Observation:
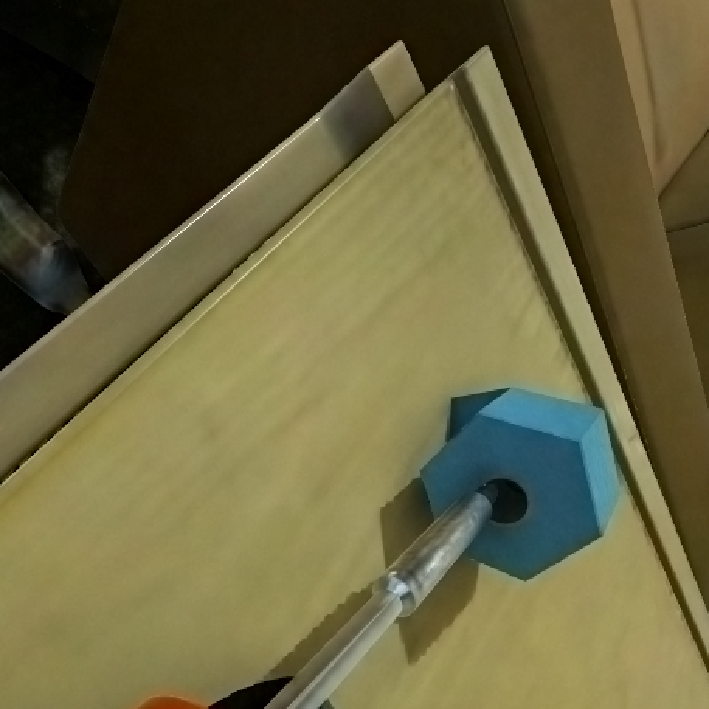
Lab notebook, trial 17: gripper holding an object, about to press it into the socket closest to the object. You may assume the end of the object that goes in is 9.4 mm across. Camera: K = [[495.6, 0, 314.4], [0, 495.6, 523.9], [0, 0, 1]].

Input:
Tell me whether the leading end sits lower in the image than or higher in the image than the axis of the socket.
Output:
Higher

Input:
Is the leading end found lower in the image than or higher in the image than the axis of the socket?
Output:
Higher

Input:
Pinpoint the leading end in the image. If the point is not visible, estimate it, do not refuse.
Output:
(494, 486)

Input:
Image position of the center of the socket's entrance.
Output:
(502, 501)

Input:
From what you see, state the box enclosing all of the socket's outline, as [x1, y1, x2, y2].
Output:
[478, 478, 528, 523]

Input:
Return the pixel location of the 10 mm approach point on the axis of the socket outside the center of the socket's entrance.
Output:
(490, 515)

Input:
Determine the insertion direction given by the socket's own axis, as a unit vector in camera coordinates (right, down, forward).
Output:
[0.59, -0.42, 0.69]

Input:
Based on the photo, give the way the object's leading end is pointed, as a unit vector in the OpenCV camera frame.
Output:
[0.58, -0.42, 0.70]

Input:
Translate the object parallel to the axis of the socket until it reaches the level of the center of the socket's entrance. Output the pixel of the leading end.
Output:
(494, 486)
